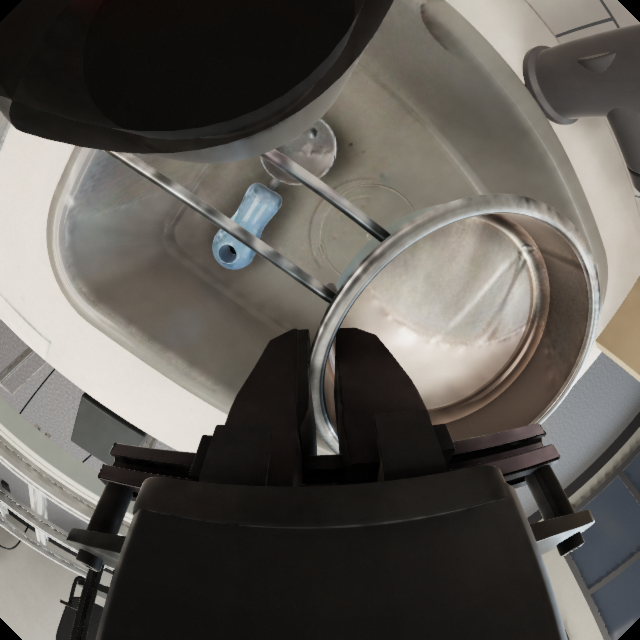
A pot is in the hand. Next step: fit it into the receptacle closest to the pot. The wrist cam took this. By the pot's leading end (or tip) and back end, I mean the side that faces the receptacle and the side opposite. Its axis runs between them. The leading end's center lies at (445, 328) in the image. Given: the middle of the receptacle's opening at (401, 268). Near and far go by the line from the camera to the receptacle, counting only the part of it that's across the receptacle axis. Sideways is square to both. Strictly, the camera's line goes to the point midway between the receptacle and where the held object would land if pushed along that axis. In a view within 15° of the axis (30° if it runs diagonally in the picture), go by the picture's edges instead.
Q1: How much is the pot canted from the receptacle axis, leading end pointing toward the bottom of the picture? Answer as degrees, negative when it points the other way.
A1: -3.0
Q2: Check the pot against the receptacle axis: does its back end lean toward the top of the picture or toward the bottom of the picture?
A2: down
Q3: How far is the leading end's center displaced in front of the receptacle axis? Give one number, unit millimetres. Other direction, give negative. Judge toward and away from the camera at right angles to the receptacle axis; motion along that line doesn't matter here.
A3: -25.4
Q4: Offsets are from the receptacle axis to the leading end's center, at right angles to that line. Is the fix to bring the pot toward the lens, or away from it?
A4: Toward the lens, 25.4 mm.
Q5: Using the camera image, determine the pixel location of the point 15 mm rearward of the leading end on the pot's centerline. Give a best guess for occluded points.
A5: (463, 351)
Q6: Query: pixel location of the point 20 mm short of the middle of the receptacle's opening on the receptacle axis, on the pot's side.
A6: (424, 287)
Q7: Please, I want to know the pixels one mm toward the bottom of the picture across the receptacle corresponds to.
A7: 2.9
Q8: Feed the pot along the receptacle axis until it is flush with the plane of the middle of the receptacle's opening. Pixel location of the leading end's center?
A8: (436, 319)
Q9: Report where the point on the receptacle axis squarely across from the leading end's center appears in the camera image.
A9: (409, 275)
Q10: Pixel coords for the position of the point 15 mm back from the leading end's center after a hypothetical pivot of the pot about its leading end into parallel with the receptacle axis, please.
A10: (465, 349)
